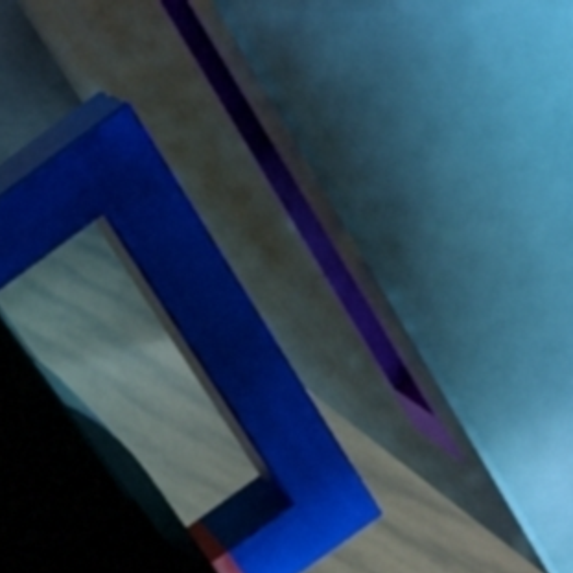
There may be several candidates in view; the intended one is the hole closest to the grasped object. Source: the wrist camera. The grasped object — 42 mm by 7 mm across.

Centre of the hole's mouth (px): (296, 205)
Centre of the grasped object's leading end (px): (248, 310)
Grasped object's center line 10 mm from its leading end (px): (146, 384)
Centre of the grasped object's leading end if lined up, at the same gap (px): (209, 267)
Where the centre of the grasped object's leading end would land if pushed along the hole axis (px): (337, 247)
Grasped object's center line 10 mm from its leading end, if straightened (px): (146, 383)

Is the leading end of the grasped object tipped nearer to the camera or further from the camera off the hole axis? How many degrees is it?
1° further

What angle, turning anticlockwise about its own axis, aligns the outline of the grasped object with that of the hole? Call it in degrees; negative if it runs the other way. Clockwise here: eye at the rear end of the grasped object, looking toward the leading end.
2

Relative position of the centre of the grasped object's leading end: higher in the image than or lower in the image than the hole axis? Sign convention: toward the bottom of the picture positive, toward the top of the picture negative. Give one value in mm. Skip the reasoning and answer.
4.7

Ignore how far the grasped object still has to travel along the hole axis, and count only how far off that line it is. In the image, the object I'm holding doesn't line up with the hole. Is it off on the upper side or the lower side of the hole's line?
lower

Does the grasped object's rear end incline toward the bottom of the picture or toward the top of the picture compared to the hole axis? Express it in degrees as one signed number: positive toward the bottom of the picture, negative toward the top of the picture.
0

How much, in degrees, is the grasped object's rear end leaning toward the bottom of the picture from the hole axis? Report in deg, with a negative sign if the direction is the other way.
0

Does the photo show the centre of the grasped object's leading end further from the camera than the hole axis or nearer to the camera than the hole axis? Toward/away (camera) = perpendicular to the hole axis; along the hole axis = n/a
Nearer

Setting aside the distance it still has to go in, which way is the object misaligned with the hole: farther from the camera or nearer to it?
Nearer
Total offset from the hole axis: 5.7 mm
